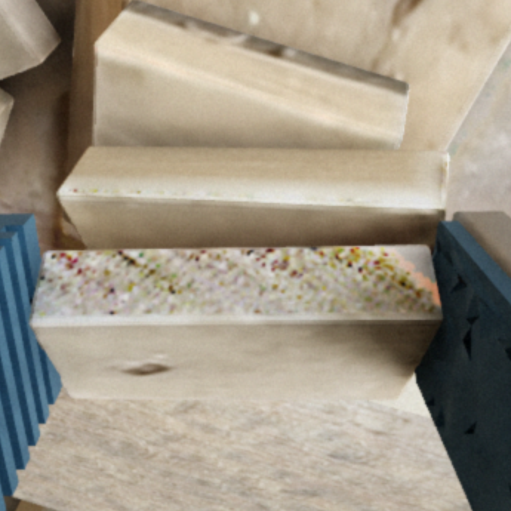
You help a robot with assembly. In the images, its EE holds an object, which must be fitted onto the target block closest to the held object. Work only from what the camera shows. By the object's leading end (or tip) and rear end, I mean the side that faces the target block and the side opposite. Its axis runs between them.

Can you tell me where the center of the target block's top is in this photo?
(245, 262)

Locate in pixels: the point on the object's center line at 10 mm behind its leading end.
(230, 362)

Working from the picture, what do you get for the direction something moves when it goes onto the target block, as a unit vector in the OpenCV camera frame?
[0.25, -0.73, 0.64]

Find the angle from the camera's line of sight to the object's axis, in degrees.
59°

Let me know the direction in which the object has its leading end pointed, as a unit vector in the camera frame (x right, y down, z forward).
[0.02, -0.86, 0.50]

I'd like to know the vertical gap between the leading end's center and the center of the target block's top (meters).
0.007 m

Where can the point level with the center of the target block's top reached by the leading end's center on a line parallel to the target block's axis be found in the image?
(245, 257)

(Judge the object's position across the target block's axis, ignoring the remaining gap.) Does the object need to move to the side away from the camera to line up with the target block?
Yes

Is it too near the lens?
Yes

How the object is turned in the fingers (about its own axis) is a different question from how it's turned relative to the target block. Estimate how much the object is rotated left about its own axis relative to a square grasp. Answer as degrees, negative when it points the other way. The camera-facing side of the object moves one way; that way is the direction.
1

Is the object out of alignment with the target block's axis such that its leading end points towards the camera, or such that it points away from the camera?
towards

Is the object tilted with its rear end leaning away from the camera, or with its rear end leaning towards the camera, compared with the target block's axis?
away

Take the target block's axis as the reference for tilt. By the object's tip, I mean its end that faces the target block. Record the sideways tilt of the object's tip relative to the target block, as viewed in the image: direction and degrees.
Left, 15°

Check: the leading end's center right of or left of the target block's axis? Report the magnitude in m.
0.000 m

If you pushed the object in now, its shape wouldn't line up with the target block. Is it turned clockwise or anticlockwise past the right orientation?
It's turned clockwise past it.

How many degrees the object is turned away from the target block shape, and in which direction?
10° clockwise
